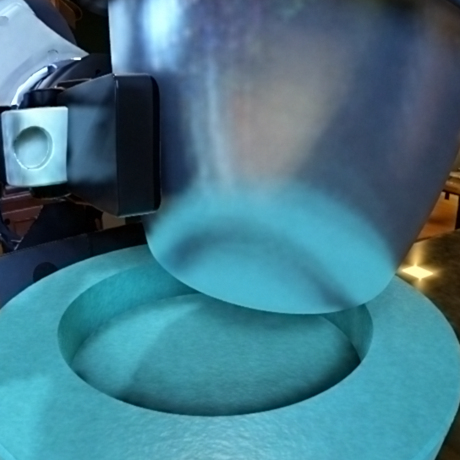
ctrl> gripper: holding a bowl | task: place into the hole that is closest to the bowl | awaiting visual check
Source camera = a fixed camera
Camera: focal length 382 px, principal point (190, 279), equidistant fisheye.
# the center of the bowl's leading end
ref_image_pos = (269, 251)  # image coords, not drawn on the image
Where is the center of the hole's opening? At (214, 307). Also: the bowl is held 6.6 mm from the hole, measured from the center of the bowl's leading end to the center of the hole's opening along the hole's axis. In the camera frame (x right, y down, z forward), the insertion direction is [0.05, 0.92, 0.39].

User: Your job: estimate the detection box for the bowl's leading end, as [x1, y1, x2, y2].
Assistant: [151, 211, 383, 319]

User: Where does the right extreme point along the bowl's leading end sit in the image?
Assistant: (378, 265)

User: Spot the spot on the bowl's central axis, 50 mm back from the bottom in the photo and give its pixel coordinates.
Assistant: (295, 43)

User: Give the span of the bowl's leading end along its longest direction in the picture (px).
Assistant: 234 px

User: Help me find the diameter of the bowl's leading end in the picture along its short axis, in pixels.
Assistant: 101 px

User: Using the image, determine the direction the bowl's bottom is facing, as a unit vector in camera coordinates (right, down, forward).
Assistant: [-0.05, 0.87, 0.49]

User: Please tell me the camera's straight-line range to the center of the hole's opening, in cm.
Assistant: 8.2 cm

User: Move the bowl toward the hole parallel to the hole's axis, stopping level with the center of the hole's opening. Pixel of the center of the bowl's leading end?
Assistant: (269, 275)

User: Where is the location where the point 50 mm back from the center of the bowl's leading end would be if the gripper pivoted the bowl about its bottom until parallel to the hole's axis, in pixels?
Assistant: (267, 45)

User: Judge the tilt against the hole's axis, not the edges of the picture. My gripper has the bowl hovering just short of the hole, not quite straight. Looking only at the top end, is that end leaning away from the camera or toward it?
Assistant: Toward the camera.

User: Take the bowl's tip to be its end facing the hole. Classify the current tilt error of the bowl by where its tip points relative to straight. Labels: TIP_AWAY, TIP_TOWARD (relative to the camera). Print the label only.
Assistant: TIP_AWAY

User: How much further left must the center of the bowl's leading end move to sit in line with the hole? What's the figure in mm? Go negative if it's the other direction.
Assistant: 13

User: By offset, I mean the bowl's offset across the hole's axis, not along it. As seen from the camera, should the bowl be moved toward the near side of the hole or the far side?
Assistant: near

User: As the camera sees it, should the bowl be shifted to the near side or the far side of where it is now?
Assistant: the near side

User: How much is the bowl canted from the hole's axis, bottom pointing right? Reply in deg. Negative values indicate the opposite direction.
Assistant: -7
